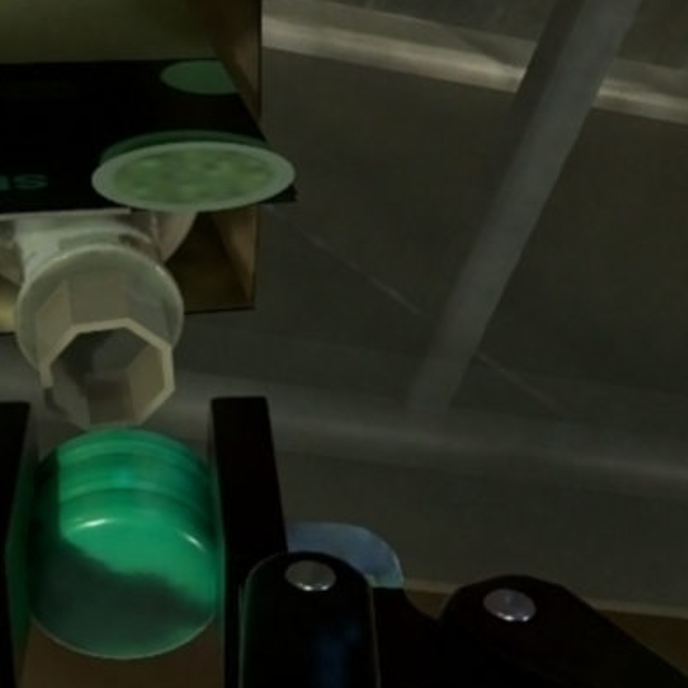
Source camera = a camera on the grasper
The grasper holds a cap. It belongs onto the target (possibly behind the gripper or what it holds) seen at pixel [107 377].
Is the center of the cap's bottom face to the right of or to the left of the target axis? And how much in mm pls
0.7 mm left
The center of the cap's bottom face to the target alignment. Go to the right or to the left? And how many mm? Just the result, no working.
0.7 mm right
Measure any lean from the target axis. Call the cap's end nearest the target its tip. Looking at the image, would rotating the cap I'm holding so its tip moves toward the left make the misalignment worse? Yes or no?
No
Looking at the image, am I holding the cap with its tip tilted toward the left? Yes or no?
No
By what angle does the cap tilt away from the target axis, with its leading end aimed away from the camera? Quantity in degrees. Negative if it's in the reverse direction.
1
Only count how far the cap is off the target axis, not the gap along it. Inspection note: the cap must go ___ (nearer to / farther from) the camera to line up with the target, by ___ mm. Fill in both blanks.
Nearer to, 2.9 mm
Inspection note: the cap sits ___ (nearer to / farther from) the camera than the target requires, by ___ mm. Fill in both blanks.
Farther from, 2.9 mm
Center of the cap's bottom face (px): [122, 504]
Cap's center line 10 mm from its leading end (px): [122, 556]
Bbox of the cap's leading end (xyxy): [24, 426, 219, 574]
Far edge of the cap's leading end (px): [132, 573]
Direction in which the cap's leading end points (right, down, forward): [0.01, -0.66, 0.75]
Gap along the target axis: 24.6 mm
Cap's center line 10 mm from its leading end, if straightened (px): [130, 556]
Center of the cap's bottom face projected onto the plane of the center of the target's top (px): [105, 393]
